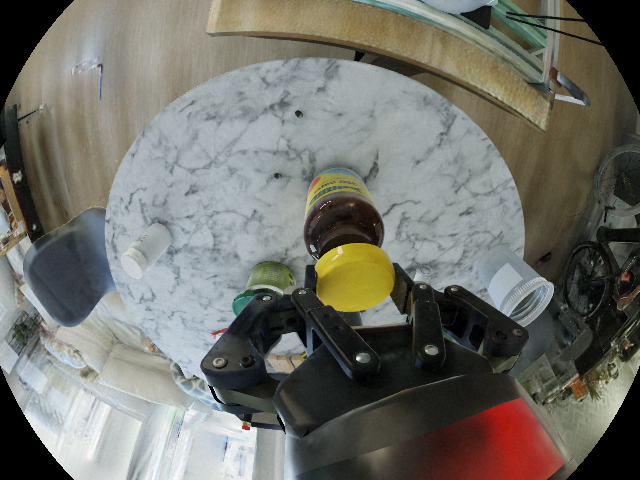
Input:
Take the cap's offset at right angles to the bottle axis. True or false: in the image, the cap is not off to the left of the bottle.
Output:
True

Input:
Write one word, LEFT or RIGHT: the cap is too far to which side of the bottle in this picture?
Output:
RIGHT

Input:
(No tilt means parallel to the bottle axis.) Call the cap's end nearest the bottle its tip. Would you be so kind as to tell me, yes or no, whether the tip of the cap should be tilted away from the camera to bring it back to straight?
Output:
Yes

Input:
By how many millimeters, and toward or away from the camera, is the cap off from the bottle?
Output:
9.6 mm toward the camera.

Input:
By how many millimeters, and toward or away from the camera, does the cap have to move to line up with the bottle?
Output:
9.6 mm away from the camera.

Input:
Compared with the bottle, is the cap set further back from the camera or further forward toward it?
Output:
Further forward
